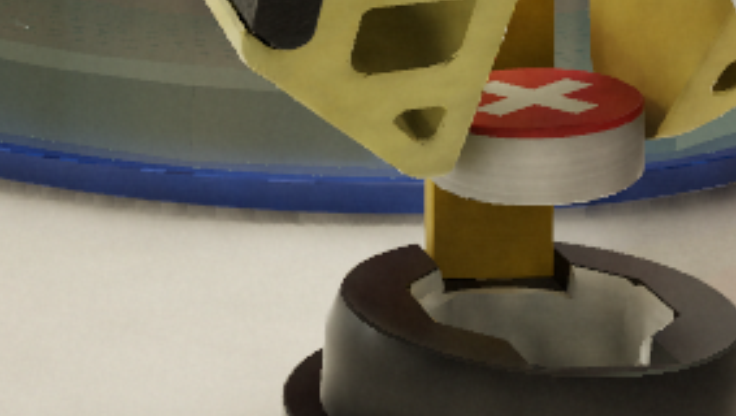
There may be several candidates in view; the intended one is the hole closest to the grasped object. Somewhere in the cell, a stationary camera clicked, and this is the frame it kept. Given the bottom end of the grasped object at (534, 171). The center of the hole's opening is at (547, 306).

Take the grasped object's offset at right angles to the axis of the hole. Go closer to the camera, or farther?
Closer.

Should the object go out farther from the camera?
No

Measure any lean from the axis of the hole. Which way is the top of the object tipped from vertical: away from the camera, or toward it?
toward

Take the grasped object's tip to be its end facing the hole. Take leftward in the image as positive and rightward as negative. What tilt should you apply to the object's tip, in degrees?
5°

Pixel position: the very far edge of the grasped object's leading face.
(537, 138)

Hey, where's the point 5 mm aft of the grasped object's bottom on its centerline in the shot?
(534, 124)

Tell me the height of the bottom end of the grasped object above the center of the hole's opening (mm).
13 mm

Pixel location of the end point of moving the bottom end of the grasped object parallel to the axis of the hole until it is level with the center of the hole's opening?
(523, 290)

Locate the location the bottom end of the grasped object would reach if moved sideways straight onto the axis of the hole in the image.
(559, 185)

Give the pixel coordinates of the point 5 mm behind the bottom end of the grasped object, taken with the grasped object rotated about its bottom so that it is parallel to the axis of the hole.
(539, 124)
